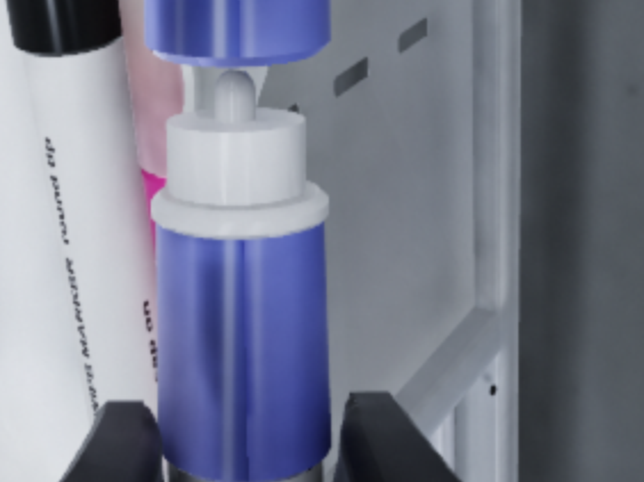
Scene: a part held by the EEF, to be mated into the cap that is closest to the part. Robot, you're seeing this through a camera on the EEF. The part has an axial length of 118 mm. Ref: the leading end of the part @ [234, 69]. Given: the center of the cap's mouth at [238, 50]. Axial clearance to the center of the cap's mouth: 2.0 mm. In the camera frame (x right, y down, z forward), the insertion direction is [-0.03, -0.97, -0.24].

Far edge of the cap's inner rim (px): [237, 35]
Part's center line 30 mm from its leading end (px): [240, 366]
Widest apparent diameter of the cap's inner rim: 155 px
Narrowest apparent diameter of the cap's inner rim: 30 px
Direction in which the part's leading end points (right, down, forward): [-0.03, -0.98, -0.17]
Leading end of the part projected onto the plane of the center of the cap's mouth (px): [233, 48]

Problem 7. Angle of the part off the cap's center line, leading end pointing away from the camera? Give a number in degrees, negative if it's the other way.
4

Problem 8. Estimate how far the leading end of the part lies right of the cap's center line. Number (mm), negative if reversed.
0
